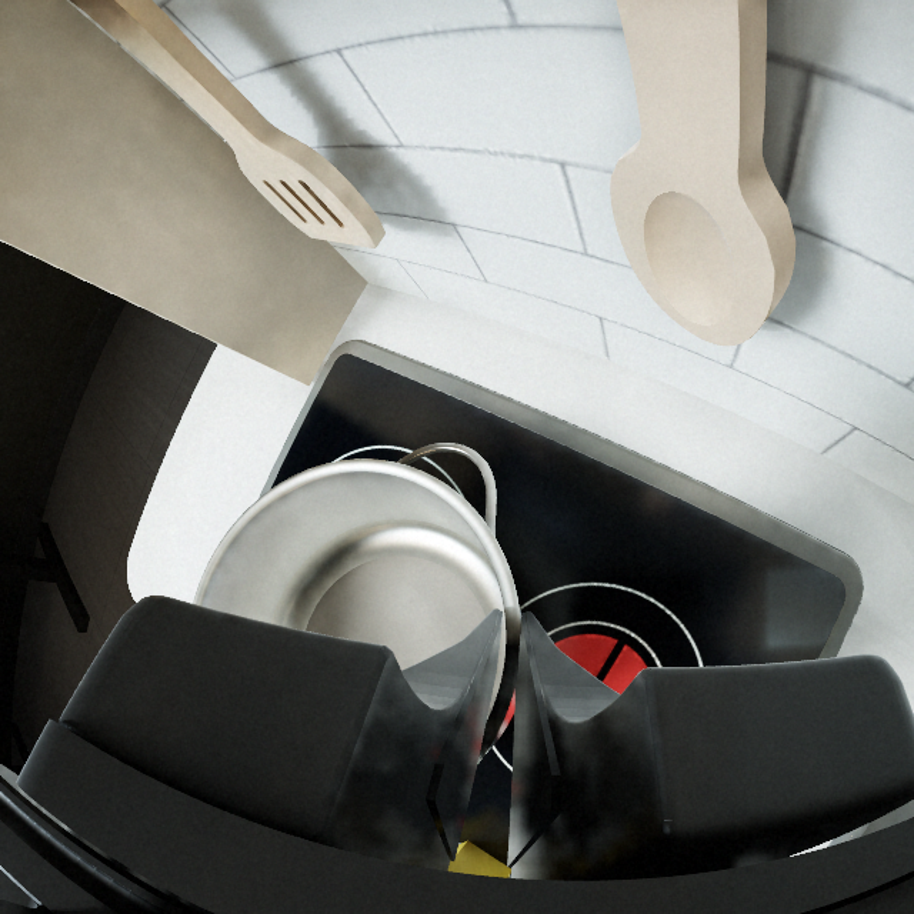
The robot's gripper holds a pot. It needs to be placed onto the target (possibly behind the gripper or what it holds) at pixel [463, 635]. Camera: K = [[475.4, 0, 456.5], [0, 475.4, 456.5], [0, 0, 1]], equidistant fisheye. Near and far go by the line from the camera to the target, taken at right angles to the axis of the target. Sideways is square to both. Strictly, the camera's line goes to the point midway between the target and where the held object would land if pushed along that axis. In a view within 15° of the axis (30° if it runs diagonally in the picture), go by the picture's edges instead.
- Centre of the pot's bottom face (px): [389, 654]
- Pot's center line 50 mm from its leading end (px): [322, 634]
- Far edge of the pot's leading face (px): [288, 675]
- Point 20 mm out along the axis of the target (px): [443, 641]
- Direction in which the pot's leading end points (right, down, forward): [0.29, 0.48, 0.83]
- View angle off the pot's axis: 25°
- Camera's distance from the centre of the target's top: 20.1 cm
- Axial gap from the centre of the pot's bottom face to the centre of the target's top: 19 mm
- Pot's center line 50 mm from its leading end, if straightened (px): [308, 674]
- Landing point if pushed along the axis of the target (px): [411, 648]
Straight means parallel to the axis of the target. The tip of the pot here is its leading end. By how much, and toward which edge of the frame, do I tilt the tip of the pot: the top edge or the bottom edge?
13° toward the top edge
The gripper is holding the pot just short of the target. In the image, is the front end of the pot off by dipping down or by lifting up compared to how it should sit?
down
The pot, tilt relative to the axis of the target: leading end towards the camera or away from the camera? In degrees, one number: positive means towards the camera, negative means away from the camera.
-10
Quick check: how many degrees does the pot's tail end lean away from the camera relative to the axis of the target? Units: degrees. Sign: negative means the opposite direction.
-10
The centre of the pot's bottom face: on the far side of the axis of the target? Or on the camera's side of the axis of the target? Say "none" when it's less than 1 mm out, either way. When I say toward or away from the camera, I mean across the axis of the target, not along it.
Far side
